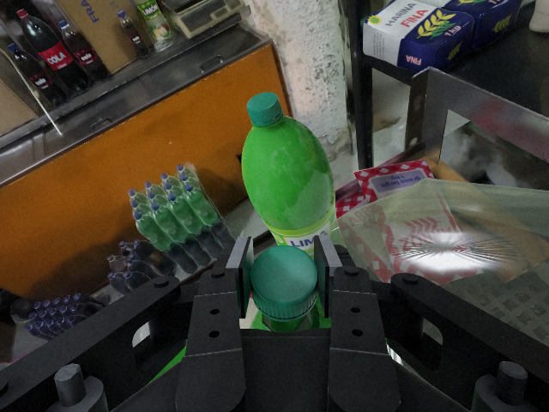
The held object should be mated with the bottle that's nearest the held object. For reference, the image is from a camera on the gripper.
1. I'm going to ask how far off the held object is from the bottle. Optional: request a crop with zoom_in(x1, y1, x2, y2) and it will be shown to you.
zoom_in(240, 250, 350, 360)
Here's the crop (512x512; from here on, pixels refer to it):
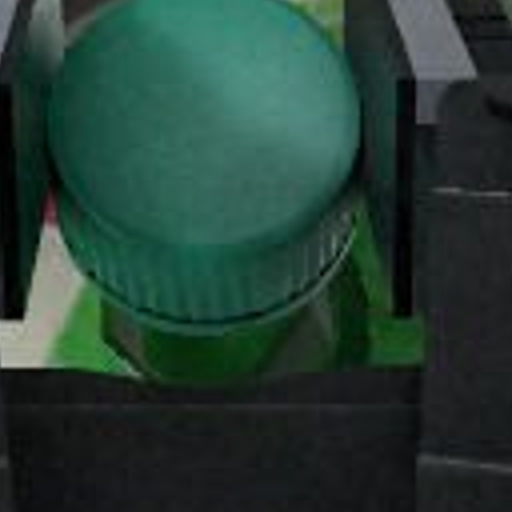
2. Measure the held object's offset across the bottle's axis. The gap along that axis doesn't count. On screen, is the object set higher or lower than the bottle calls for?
higher
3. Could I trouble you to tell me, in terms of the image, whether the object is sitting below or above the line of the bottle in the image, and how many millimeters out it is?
Above, 2 mm
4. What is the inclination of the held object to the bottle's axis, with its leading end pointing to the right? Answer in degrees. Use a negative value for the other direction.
-13
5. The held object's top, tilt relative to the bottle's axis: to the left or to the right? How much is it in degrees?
right, 13°
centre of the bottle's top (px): [202, 279]
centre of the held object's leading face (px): [206, 184]
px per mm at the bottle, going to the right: 8.7
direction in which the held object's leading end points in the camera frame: [0.04, 0.65, 0.76]
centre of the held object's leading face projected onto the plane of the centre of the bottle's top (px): [247, 254]
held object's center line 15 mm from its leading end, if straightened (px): [168, 119]
